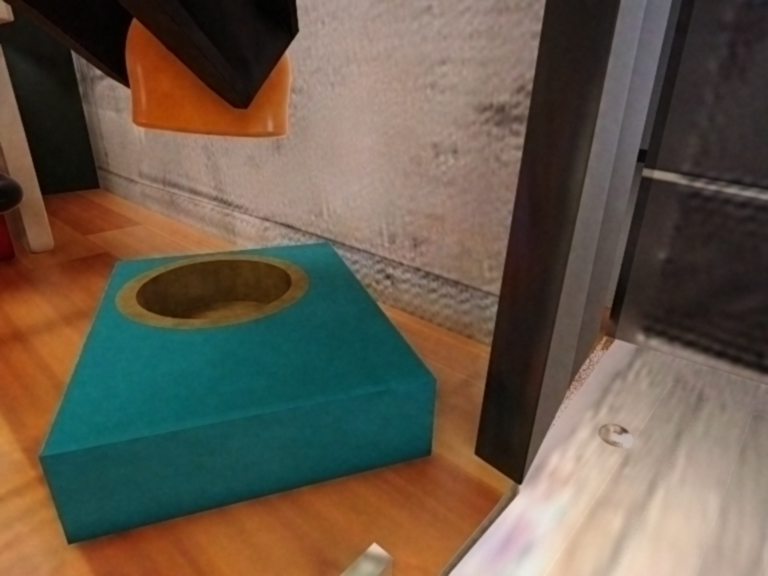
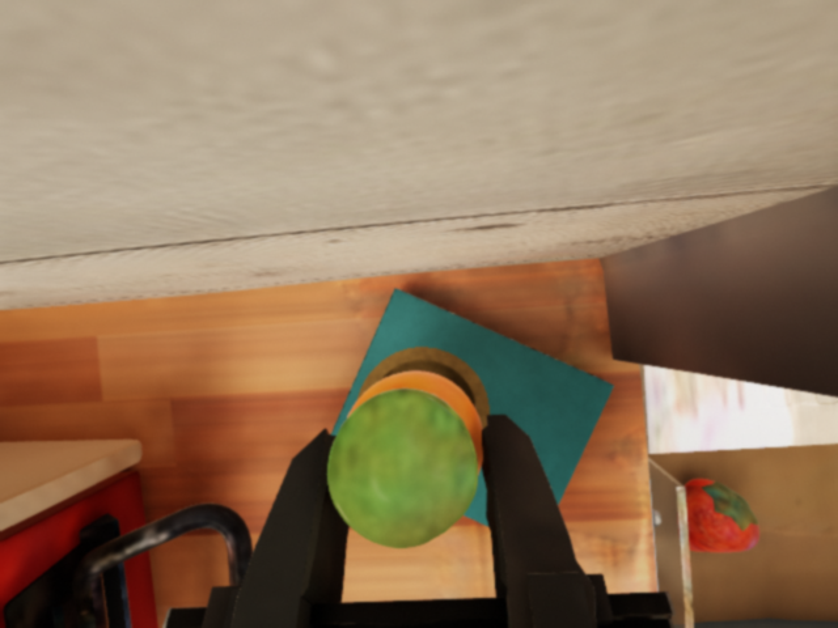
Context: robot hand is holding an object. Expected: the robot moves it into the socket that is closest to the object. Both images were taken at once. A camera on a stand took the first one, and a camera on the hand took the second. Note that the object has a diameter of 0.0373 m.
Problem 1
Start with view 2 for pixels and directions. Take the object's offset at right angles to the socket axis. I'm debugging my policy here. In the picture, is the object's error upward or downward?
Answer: Upward
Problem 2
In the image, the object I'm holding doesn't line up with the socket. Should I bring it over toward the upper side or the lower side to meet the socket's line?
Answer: lower
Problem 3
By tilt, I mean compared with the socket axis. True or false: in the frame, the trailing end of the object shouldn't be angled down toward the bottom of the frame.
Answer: False
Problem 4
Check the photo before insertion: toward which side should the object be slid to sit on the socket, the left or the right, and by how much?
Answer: The left, 0.9 mm
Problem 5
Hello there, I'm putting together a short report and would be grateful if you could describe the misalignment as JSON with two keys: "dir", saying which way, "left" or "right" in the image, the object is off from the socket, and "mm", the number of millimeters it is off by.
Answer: {"dir": "right", "mm": 0.9}
